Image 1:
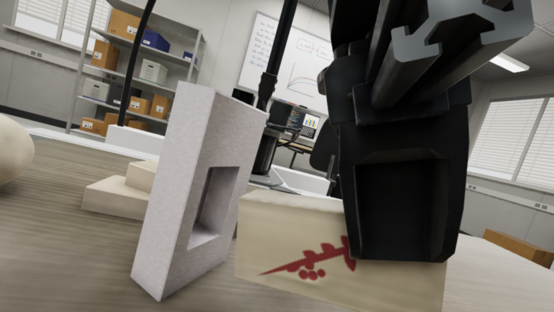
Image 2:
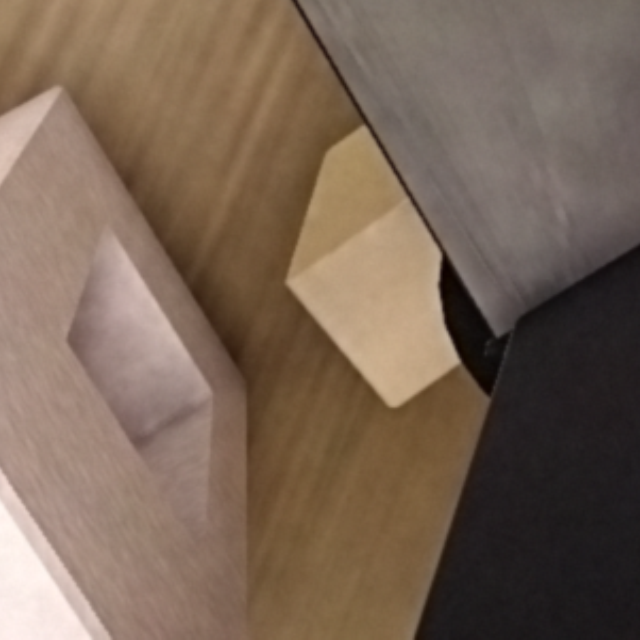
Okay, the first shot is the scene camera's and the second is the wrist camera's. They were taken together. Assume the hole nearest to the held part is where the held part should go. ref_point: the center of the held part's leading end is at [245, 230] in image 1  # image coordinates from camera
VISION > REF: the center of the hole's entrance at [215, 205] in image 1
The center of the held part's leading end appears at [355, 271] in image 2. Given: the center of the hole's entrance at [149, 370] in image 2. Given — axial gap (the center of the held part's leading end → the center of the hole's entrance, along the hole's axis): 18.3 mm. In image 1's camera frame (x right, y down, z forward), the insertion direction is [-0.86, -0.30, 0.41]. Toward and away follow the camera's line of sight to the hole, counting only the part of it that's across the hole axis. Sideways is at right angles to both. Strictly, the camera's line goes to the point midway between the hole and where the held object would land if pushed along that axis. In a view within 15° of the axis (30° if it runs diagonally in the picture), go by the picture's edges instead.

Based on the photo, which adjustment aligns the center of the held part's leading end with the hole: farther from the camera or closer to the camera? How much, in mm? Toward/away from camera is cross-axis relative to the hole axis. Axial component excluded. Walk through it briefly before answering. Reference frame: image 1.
Image 1: leading end at [245, 230], hole at [215, 205]
Image 2: leading end at [355, 271], hole at [149, 370]
Let g be the gap along the axis, d the offset away from image 1's camera, and s the offset downward in image 1
s ≈ 2.9 mm
In image 1 it looks 14.4 mm out along the axis: 0.84 g + 0.55 d - 0.01 s = 14.4
In image 2 it looks 2.1 mm across the axis (down is positive): -0.98 d + 0.2 s = 2.1
Solving: g = 18.2 mm, d = -1.6 mm
Answer: Farther, 1.6 mm
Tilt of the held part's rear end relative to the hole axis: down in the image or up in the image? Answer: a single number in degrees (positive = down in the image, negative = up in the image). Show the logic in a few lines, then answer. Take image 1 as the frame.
Leading end at [245, 230]
50 mm back along its center line: [392, 259]
If it were straight, that would be at [386, 307]
The difference has a component of 46.0 px up in the image
At about 3.58 px/mm, that's 46.0 / 3.58 = 12.8 mm
Its rear end leans asin(12.8 / 50) = 15° that way, so its leading end points down in the image
Answer: -15
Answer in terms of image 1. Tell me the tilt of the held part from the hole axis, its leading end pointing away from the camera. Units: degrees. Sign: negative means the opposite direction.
0
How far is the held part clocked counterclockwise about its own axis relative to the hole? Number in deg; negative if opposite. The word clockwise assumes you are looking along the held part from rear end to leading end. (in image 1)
3
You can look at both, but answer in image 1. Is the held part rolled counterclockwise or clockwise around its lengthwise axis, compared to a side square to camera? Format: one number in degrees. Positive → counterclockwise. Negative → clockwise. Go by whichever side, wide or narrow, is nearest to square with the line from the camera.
25
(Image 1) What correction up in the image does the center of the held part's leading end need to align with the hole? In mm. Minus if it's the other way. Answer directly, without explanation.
2.9
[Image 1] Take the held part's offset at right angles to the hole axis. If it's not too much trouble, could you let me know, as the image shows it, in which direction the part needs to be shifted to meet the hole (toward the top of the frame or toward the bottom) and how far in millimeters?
Toward the top of the frame, 2.9 mm
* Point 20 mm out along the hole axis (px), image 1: [254, 225]
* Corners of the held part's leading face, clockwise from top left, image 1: [238, 196], [255, 188], [251, 257], [233, 278]
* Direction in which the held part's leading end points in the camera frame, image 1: [-0.95, -0.08, 0.30]
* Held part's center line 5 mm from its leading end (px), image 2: [400, 239]
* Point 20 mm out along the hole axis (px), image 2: [359, 241]
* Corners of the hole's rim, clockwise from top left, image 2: [106, 221], [213, 393], [203, 556], [65, 340]
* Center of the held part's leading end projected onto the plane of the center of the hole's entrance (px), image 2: [166, 388]
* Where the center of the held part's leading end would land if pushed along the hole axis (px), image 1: [209, 210]
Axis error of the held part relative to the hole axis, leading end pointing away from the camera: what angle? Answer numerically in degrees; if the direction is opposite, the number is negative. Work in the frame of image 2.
15
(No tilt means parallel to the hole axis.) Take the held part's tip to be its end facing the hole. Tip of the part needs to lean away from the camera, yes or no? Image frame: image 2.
No
